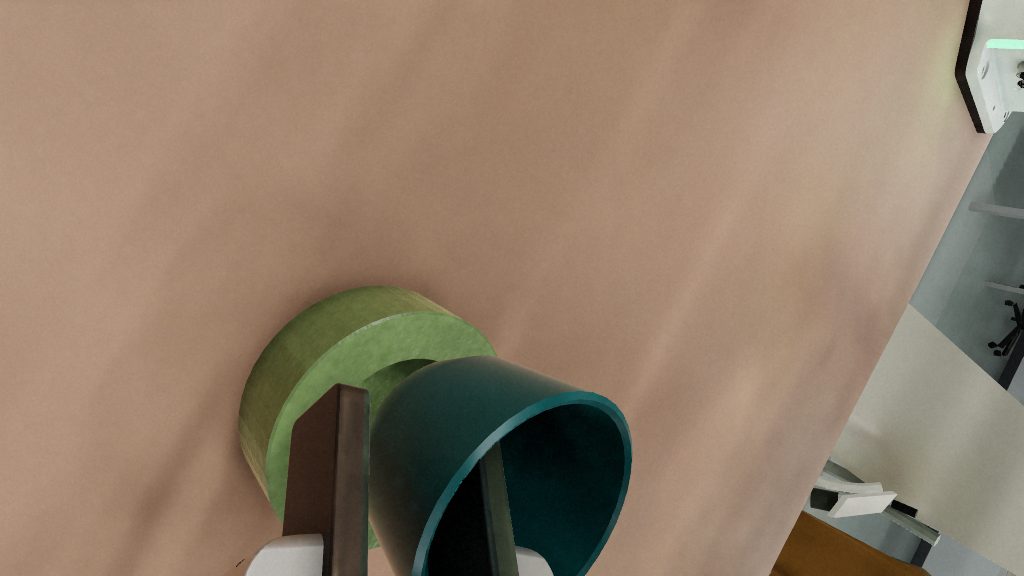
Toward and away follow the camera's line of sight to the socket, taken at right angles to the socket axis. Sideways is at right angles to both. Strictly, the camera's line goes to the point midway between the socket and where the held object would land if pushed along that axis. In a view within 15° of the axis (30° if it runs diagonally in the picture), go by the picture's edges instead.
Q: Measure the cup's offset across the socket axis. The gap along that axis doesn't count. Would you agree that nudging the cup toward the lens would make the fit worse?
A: Yes
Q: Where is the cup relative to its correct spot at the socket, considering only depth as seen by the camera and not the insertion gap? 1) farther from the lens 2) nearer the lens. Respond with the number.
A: 2
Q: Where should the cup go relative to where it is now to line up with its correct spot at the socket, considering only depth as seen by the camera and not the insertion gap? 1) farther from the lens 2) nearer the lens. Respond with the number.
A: 1
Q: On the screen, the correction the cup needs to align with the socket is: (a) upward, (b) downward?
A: (b) downward
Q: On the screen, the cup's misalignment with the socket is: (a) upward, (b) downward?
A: (a) upward
